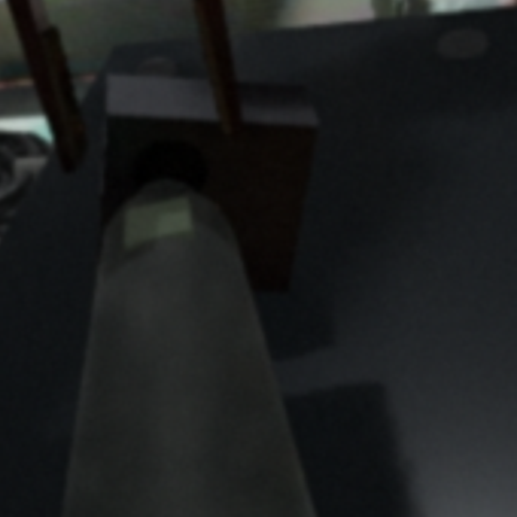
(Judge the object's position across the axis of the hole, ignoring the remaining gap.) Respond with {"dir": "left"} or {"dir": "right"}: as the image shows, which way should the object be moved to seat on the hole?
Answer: {"dir": "right"}
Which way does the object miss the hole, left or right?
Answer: left
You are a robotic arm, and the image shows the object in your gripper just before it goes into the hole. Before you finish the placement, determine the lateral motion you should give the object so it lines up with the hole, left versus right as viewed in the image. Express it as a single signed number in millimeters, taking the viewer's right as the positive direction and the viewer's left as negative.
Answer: +1.9 mm
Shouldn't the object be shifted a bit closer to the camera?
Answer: Yes
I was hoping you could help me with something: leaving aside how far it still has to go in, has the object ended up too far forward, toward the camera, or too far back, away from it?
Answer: back
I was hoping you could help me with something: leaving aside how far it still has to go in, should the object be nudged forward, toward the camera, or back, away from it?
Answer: forward
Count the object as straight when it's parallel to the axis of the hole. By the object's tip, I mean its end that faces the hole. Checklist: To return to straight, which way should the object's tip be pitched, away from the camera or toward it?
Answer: The tip should be pitched 16° toward the camera.
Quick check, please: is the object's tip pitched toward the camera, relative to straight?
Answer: No
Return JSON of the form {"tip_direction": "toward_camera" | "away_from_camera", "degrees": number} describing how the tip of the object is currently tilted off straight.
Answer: {"tip_direction": "away_from_camera", "degrees": 16}
